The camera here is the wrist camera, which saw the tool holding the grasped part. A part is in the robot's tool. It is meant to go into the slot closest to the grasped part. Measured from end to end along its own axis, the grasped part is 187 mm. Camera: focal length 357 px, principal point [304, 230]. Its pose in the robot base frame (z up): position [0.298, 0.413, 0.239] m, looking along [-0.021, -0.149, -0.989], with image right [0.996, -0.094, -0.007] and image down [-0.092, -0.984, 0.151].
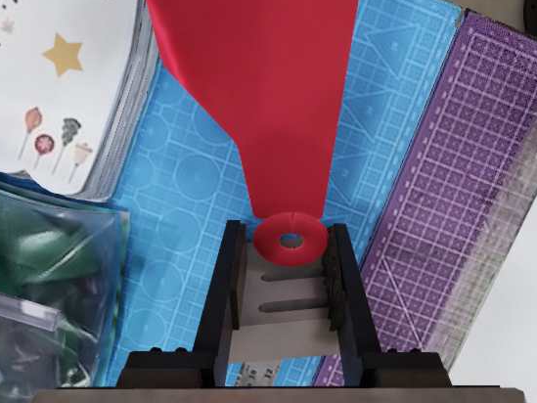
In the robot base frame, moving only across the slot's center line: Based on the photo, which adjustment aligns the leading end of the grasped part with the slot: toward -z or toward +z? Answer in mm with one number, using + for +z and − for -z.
-0.1
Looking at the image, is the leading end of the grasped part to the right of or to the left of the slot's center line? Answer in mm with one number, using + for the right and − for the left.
-0.2
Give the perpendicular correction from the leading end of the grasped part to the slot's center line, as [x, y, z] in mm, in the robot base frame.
[0.2, 0.0, -0.1]
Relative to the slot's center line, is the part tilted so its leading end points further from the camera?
yes
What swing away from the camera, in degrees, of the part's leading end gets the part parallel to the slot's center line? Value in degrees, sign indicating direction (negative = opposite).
-5
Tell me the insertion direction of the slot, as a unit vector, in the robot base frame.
[0.00, -0.89, -0.46]
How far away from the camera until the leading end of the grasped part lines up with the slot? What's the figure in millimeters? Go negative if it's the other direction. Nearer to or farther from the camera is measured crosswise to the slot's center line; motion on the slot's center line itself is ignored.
0.1
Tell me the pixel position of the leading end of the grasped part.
[295, 266]
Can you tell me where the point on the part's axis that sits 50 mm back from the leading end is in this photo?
[284, 190]
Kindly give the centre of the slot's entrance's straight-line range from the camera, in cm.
20.1 cm
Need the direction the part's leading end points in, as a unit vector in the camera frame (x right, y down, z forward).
[0.08, 0.76, 0.65]
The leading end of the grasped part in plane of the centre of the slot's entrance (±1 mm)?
no
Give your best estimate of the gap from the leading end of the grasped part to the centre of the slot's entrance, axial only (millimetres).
6.5 mm
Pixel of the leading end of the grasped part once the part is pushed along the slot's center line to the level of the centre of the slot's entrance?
[296, 274]
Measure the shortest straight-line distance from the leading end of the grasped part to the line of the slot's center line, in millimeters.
0.2 mm
